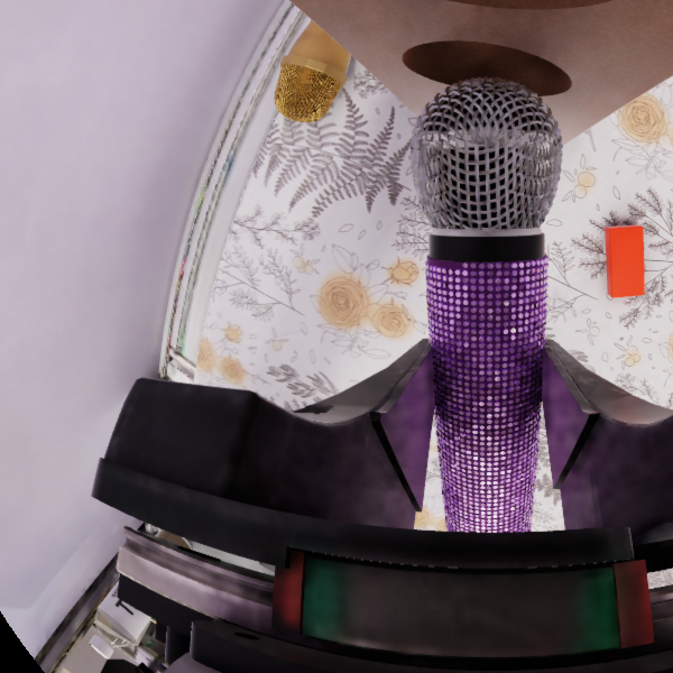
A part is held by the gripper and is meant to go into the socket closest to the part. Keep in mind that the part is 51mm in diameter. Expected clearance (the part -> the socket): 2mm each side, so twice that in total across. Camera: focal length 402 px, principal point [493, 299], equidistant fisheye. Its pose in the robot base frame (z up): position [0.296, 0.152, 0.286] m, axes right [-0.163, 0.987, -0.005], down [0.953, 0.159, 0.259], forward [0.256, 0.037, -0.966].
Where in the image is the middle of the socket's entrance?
[486, 72]
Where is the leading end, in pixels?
[486, 81]
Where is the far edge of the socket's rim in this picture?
[483, 92]
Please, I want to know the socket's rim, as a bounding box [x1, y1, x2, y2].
[401, 40, 571, 96]
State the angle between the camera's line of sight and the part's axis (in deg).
72°
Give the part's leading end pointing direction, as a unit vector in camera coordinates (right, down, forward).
[0.00, -0.97, -0.23]
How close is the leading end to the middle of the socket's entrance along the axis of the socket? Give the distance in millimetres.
0.7 mm
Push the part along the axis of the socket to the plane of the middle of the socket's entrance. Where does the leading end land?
[486, 79]
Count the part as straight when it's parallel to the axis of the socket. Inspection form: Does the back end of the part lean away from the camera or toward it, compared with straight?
The back end leans 2° toward the camera.
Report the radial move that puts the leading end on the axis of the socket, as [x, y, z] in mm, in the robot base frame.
[0.0, 0.1, 7.8]
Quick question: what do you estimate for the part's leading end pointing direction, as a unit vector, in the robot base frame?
[-0.99, -0.16, -0.03]
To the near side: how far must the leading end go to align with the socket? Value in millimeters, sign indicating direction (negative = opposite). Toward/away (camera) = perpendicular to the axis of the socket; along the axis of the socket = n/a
7.8
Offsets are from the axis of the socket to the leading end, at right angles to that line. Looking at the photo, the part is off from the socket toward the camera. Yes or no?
No
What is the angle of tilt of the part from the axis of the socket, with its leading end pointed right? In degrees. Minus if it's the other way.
-9
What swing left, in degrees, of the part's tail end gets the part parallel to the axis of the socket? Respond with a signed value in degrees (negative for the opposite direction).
9
